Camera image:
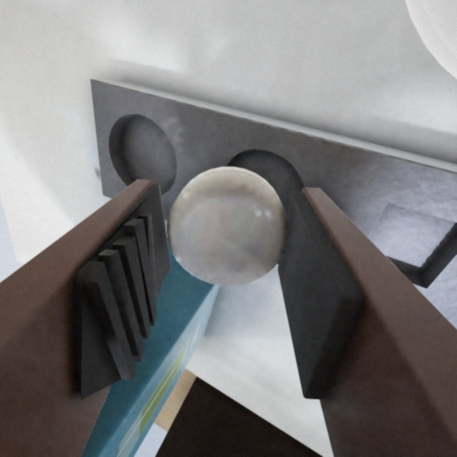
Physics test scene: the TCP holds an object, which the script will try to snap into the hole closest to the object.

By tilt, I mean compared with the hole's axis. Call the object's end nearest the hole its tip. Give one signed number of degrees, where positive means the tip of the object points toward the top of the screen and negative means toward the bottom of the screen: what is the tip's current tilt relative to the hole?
-5

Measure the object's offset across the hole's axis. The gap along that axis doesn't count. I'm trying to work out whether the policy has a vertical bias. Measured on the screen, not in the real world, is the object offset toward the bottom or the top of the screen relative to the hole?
Top

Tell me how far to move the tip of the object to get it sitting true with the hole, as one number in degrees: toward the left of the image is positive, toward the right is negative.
-20°

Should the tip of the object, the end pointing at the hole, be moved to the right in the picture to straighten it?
Yes

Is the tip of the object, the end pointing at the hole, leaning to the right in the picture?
No
